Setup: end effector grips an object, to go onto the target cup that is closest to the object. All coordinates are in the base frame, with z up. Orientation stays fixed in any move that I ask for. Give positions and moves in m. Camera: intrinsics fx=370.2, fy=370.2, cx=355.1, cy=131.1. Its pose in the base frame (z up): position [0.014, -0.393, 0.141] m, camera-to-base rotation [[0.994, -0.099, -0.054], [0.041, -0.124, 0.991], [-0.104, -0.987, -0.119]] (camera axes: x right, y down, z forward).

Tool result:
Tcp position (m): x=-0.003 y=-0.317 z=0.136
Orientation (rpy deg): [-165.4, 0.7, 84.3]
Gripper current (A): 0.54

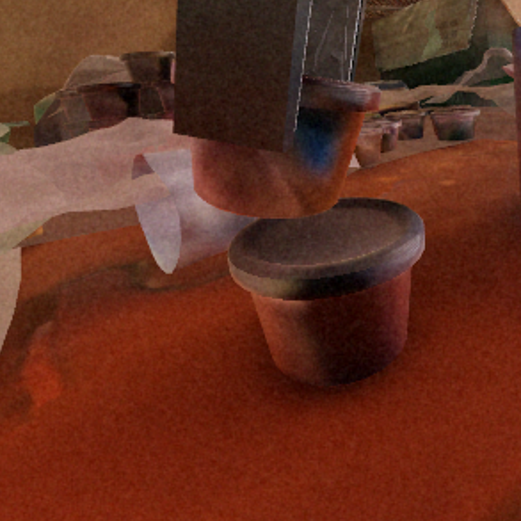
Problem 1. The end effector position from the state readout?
x=-0.003 y=-0.317 z=0.136
